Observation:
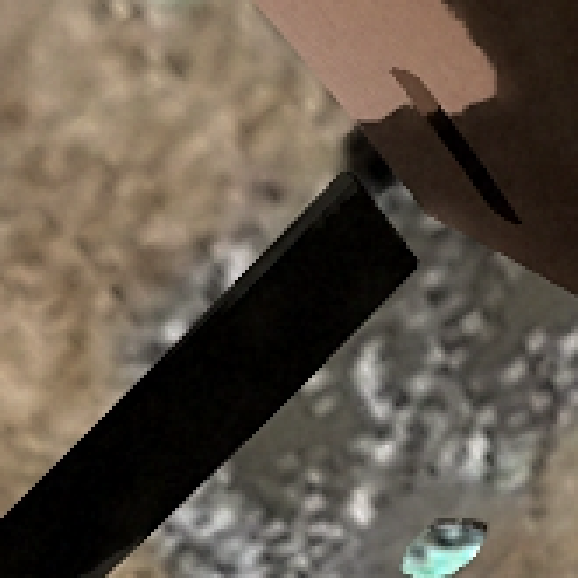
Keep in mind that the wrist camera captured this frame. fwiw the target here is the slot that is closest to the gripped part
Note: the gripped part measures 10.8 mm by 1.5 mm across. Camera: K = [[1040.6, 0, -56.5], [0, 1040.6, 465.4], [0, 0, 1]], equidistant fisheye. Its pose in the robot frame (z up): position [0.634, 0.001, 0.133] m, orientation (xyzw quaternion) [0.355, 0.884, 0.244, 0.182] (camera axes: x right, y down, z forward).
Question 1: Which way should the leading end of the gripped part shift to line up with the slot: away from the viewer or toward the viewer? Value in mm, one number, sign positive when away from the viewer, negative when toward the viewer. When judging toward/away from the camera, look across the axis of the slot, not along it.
0
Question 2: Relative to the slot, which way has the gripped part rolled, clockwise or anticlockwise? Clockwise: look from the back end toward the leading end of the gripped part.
clockwise
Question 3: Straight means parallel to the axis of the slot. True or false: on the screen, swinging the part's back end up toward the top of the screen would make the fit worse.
False
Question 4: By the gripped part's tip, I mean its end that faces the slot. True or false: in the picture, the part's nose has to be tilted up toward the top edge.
False
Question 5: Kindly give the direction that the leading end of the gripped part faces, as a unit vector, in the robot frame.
[-0.97, -0.05, -0.25]
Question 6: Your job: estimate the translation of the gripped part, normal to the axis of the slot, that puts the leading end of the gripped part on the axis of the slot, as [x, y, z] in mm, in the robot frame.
[0.0, -0.1, -0.1]
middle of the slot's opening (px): (458, 146)
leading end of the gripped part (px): (385, 217)
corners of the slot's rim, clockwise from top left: (385, 65), (415, 71), (526, 229), (493, 213)
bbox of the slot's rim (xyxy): [385, 65, 526, 229]
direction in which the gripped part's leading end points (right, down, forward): [0.66, -0.69, -0.29]
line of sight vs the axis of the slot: 75°
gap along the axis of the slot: 8 mm
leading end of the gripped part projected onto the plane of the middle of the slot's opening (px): (459, 148)
